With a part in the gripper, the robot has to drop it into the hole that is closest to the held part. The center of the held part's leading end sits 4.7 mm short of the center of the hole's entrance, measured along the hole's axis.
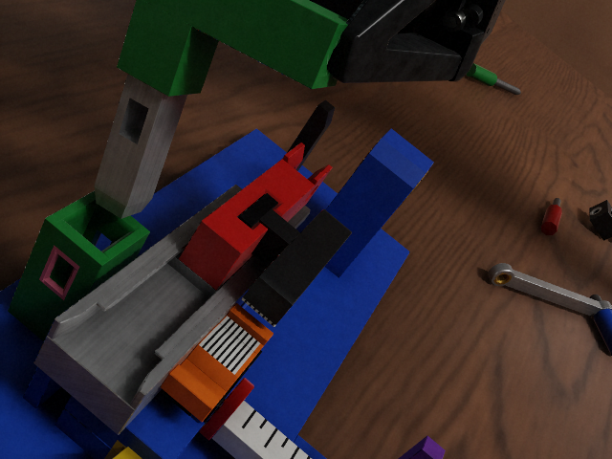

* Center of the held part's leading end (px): [118, 207]
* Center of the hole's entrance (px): [100, 224]
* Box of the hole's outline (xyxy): [64, 200, 134, 251]
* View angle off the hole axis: 46.8 deg
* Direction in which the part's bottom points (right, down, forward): [-0.38, 0.84, 0.39]
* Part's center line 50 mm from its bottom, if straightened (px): [175, 92]
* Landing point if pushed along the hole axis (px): [114, 217]

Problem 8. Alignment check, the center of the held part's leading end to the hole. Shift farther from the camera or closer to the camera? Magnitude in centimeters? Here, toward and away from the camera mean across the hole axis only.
Closer, 0.6 cm

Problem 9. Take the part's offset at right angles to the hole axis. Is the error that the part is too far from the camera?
Yes

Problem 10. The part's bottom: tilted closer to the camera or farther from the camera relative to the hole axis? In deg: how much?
Closer, 14.4 deg

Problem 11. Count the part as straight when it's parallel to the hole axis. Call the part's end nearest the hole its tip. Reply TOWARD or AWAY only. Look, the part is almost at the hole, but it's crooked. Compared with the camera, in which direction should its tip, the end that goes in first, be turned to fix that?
AWAY

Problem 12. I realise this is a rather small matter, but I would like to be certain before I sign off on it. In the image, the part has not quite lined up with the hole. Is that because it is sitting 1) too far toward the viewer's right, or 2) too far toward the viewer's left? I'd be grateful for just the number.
1

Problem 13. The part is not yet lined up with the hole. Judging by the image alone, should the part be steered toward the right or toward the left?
Toward the left
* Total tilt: 16.0 deg
